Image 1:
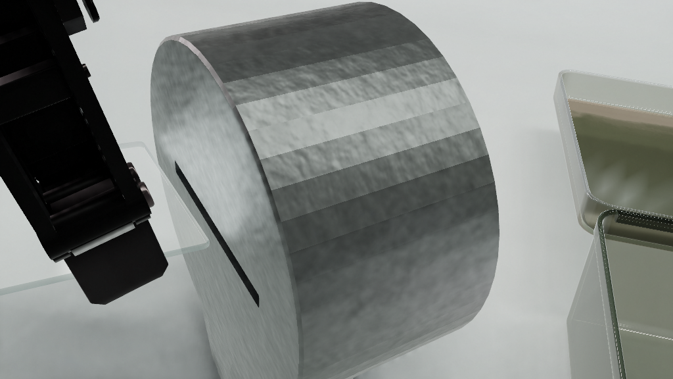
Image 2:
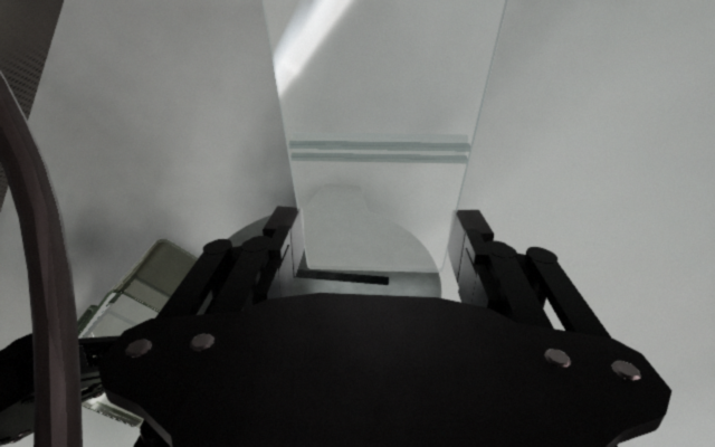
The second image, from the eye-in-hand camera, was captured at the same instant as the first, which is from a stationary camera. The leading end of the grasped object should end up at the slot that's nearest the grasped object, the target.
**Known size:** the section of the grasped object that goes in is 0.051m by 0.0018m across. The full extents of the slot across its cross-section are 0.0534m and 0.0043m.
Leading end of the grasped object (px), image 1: (174, 189)
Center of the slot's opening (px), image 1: (212, 227)
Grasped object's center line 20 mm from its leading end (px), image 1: (97, 202)
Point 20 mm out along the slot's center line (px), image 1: (131, 252)
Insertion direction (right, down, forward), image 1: [0.86, -0.27, 0.43]
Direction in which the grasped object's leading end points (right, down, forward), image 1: [0.84, -0.17, 0.51]
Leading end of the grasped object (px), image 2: (374, 269)
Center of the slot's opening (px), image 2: (318, 275)
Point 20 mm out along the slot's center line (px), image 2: (315, 235)
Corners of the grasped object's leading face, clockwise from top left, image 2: (309, 265), (441, 269), (441, 273), (308, 269)
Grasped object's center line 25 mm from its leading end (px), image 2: (376, 223)
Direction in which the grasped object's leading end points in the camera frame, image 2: [0.01, 0.70, 0.72]
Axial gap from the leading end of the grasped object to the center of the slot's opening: 3 mm
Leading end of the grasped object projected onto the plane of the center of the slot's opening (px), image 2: (374, 274)
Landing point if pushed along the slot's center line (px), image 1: (183, 186)
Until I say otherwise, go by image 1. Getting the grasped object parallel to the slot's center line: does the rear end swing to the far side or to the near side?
Far side
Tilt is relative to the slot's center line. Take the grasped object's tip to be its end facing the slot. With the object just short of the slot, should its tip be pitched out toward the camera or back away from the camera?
Out toward the camera
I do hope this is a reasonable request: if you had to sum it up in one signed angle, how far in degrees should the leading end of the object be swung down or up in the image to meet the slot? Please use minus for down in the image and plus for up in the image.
+5.5°
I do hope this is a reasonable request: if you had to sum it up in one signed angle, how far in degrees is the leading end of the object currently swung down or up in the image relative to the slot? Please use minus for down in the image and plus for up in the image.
-5.5°
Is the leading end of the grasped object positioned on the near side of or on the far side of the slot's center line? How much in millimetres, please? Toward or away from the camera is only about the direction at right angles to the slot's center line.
17 mm to the far side
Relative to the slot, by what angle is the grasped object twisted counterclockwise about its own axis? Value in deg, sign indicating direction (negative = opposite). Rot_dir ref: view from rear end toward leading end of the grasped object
3.6
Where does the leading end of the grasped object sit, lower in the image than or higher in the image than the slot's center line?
Higher
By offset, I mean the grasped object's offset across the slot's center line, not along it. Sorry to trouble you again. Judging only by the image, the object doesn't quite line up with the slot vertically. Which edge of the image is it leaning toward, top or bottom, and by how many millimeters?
Top, 12 mm
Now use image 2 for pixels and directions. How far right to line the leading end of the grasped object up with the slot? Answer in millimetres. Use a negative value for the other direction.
-21
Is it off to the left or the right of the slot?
right
